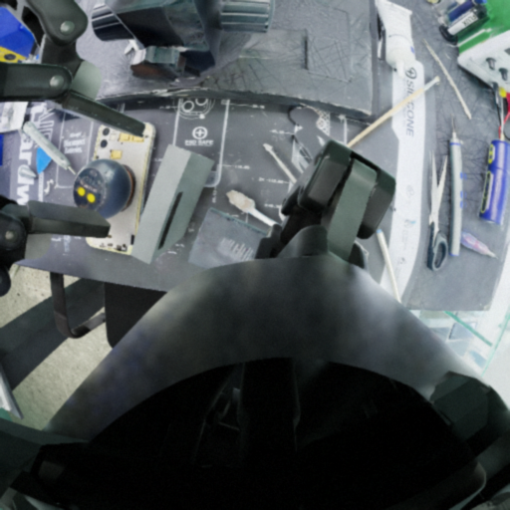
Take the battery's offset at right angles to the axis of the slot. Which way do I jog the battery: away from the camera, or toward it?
away
